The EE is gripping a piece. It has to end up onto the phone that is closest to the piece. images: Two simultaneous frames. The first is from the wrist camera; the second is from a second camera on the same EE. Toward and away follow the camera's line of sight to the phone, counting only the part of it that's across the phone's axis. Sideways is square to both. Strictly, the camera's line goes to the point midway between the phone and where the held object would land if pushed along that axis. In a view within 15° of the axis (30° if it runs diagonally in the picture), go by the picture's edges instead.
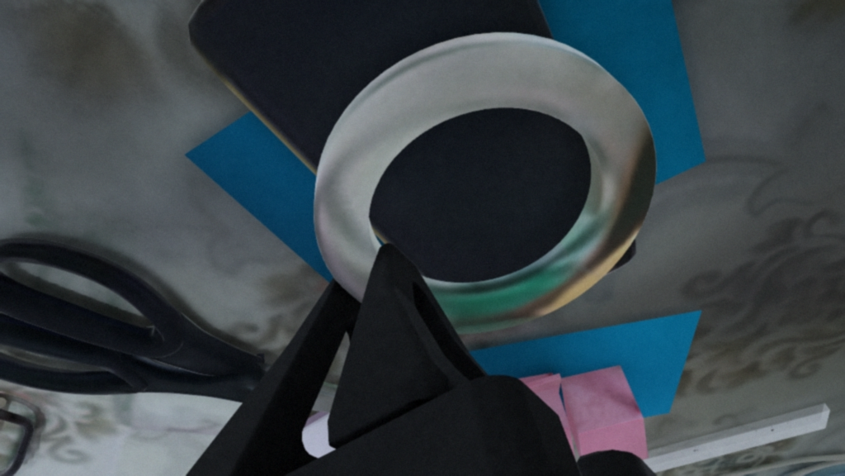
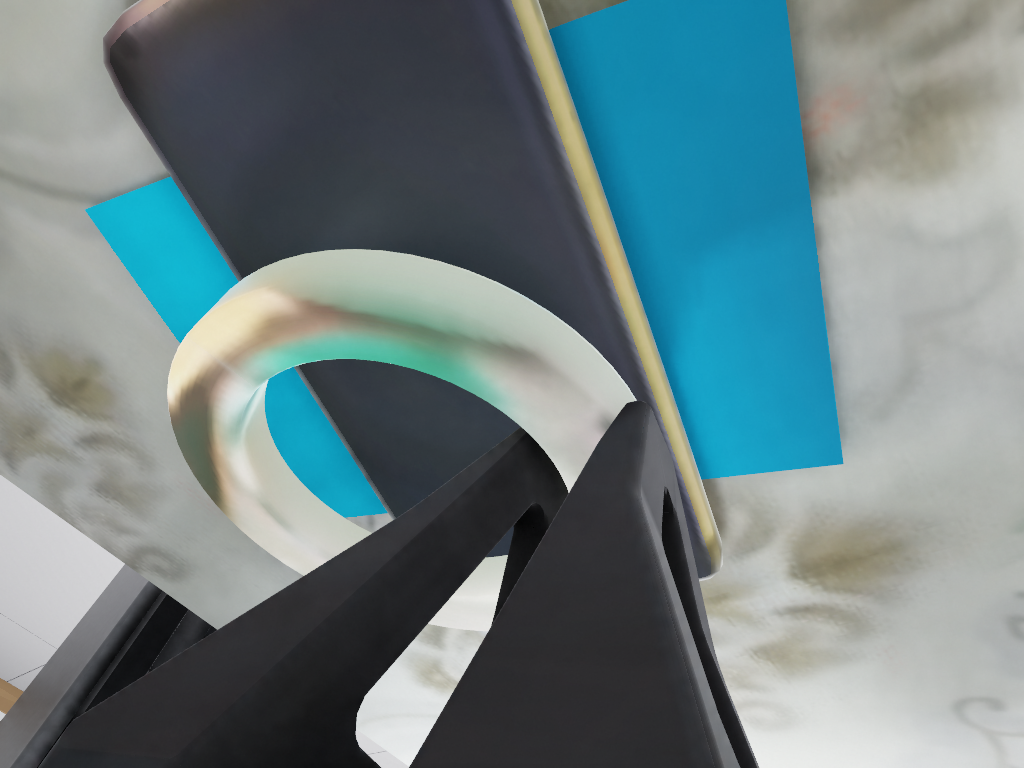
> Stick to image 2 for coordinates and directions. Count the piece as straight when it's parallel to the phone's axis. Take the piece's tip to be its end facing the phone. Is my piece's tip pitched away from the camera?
No.
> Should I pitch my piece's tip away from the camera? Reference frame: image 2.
Yes.
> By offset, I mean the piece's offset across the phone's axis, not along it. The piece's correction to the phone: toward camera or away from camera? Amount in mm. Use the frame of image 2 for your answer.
Toward camera, 7 mm.
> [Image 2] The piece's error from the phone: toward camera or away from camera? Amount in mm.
Away from camera, 7 mm.
